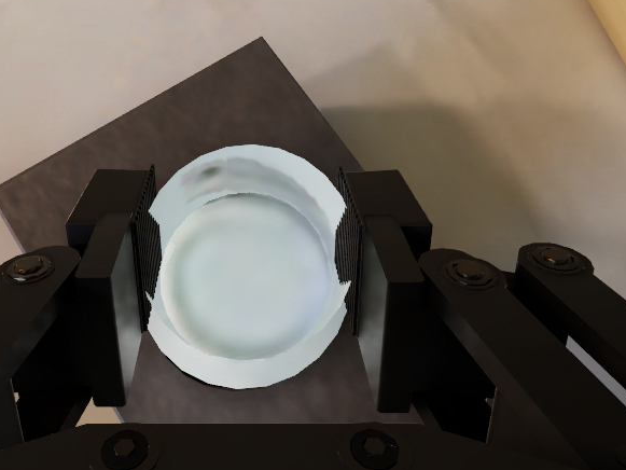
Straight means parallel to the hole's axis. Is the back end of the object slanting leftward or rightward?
It slants leftward.
